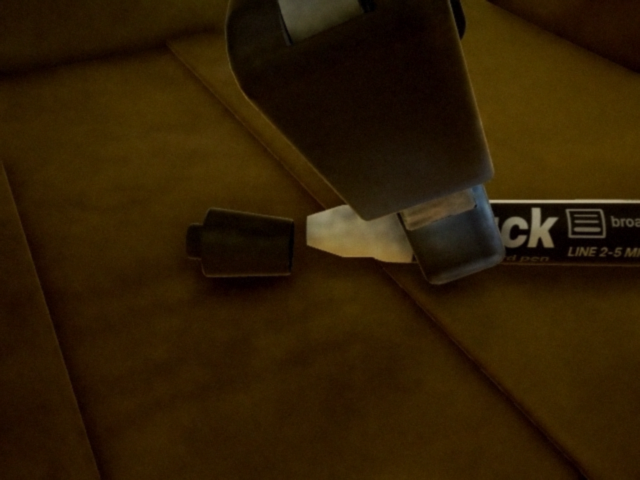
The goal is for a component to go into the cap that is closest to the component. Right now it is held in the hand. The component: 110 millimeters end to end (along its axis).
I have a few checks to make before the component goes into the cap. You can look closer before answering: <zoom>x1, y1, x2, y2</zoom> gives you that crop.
<zoom>280, 130, 460, 310</zoom>
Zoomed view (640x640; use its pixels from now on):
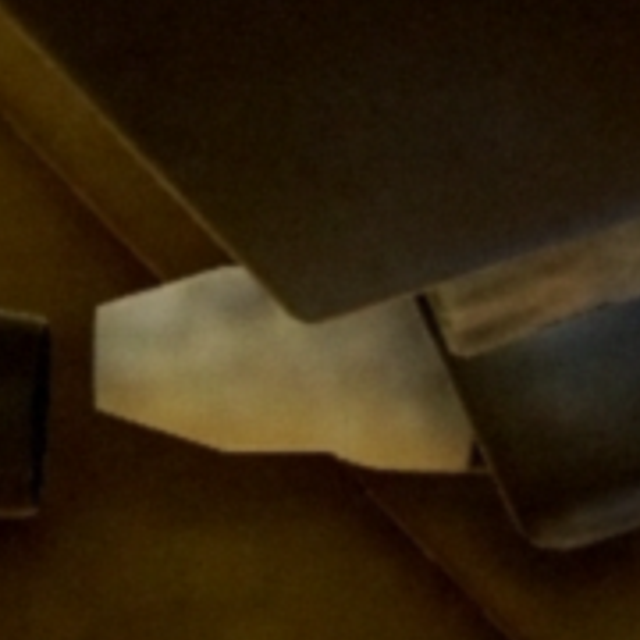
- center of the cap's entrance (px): (36, 416)
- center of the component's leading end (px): (96, 357)
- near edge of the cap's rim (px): (28, 417)
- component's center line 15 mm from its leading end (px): (289, 359)
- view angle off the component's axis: 87°
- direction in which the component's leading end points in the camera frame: [-1.00, -0.01, 0.03]
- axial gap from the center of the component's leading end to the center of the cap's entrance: 4.2 mm
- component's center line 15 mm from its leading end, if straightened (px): (288, 369)
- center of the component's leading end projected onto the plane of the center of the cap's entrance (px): (43, 354)

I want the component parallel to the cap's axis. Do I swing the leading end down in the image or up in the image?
up

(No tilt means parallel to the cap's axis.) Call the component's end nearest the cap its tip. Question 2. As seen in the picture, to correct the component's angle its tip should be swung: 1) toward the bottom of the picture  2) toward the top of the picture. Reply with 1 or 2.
2

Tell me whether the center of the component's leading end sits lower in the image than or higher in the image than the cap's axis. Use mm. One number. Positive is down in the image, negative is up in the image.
-4.8

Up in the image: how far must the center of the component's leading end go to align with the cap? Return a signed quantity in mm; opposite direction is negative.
-4.8

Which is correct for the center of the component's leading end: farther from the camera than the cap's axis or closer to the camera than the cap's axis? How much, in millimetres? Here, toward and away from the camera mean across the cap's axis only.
Hard to tell from this view: somewhere between 1.0 mm farther and 15.0 mm farther. A closer look or another angle would help.
